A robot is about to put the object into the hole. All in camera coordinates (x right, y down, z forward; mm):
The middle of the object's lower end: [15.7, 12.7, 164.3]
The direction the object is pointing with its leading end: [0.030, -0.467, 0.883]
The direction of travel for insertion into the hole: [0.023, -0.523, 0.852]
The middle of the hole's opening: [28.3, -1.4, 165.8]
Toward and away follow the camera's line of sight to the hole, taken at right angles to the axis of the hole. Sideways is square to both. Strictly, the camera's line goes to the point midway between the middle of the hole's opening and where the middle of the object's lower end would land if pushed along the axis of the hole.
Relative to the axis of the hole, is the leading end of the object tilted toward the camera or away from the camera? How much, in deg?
Away, 4°
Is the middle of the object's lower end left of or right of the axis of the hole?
Left
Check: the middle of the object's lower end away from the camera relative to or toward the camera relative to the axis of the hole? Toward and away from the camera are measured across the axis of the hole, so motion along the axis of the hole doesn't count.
Away
